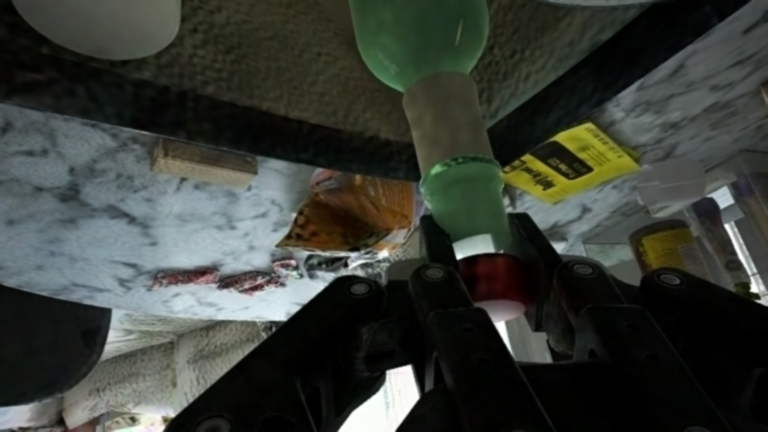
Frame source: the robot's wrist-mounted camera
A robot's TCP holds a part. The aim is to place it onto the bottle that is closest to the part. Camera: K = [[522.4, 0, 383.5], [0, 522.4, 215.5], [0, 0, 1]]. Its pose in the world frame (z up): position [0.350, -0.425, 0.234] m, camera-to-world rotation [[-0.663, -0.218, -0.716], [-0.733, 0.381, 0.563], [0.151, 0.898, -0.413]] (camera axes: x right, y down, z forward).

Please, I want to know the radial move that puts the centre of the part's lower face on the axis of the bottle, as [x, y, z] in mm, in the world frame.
[0.3, -0.3, 0.0]
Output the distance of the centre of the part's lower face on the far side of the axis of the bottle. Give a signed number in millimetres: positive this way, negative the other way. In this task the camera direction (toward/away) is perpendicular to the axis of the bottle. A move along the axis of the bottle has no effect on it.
0
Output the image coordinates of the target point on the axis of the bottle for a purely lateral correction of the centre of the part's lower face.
[482, 269]
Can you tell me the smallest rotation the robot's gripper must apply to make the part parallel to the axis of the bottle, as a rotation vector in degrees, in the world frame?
[1, -8, 0]
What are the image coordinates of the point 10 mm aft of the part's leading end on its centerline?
[486, 301]
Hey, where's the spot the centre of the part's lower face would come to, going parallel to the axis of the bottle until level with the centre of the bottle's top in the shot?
[476, 248]
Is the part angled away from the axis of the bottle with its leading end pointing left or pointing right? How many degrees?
right, 4 degrees
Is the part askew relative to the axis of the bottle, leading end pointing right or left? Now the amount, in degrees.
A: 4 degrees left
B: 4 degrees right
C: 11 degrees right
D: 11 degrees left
B
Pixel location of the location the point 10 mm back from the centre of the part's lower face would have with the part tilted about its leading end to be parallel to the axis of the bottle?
[489, 302]
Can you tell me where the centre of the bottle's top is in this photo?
[477, 247]
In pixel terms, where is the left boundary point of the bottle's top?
[441, 255]
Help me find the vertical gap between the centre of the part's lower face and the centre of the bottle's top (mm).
7 mm
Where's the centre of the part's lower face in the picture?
[481, 269]
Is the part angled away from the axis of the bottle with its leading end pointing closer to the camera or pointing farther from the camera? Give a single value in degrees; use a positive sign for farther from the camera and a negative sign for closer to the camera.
6
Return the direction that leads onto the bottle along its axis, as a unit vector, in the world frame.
[0.00, 0.00, -1.00]
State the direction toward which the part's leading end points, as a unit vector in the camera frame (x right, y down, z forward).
[-0.05, -0.87, 0.50]
